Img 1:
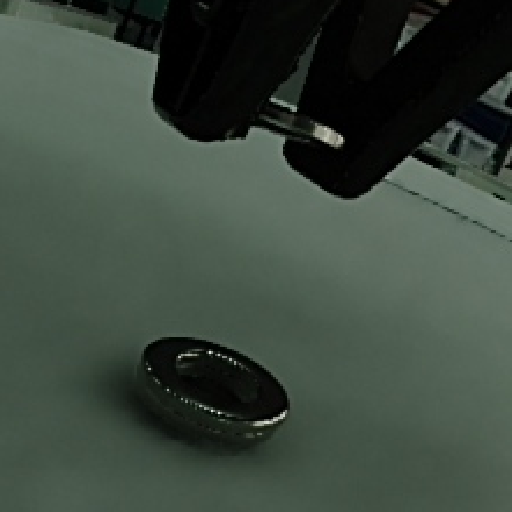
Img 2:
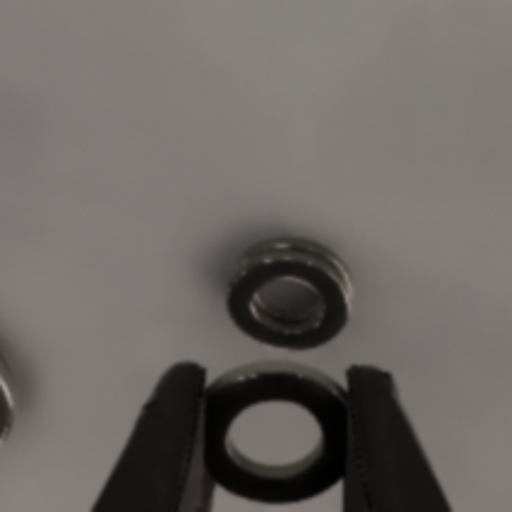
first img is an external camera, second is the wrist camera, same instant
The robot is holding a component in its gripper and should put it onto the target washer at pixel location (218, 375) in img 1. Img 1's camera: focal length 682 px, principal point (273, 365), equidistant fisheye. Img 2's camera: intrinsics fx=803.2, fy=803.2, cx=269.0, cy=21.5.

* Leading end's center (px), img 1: (267, 125)
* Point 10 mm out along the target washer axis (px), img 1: (246, 304)
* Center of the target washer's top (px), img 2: (287, 307)
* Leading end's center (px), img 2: (275, 427)
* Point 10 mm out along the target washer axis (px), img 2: (282, 359)
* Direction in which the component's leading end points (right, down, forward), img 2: [0.01, -0.31, 0.95]
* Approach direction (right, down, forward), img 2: [0.09, -0.43, 0.90]
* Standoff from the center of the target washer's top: 29.6 mm
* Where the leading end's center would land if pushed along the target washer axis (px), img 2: (291, 252)
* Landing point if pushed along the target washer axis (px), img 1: (187, 331)

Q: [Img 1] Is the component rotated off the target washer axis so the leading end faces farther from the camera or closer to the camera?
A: Closer

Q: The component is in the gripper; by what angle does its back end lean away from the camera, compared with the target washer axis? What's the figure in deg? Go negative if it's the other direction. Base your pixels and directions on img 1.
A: 9

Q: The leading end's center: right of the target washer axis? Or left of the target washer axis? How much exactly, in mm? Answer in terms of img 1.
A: 5.8 mm left

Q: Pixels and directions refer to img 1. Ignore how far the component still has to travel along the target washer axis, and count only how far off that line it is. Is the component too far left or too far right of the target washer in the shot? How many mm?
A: Left, 5.8 mm

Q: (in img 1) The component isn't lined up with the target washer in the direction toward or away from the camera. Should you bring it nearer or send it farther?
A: Nearer

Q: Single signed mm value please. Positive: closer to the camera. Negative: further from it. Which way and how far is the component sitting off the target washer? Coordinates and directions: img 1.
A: -9.4

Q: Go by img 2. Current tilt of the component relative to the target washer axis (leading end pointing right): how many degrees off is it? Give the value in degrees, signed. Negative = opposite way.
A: -4

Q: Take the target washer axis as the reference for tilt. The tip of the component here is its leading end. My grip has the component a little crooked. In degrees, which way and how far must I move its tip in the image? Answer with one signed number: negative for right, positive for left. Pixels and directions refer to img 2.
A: -4°

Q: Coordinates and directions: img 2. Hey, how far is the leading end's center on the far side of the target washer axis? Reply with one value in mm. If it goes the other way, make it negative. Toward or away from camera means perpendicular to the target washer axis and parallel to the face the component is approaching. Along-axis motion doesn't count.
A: -11.0

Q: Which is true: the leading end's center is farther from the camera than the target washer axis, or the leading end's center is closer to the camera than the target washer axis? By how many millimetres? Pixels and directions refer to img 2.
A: 11.0 mm closer
